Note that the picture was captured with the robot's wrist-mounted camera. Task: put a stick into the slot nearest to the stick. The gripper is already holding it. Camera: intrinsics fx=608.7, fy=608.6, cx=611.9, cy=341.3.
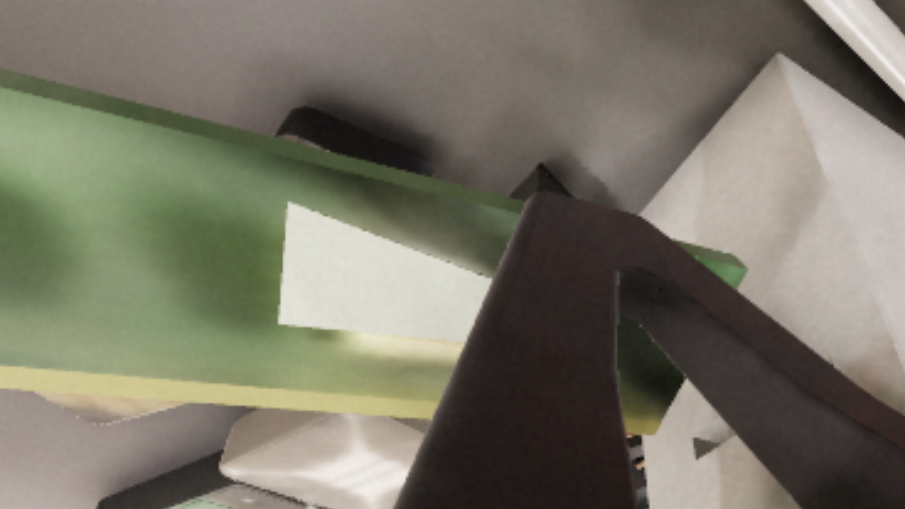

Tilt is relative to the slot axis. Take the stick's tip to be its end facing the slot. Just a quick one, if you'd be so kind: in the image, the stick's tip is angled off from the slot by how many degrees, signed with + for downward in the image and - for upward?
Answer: -8.4°
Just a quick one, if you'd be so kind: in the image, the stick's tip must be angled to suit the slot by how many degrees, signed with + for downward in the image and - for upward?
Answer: +8.4°
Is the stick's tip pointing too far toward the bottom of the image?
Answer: No
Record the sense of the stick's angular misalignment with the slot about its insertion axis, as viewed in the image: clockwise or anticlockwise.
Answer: anticlockwise
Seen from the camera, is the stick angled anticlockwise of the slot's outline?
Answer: Yes
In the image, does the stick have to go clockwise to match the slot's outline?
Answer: Yes.
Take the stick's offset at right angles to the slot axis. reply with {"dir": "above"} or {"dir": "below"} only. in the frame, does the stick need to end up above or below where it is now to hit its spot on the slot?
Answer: {"dir": "below"}
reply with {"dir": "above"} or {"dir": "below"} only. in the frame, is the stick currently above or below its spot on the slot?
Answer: {"dir": "above"}
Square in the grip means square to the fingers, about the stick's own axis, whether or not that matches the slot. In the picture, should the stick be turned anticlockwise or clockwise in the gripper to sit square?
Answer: clockwise
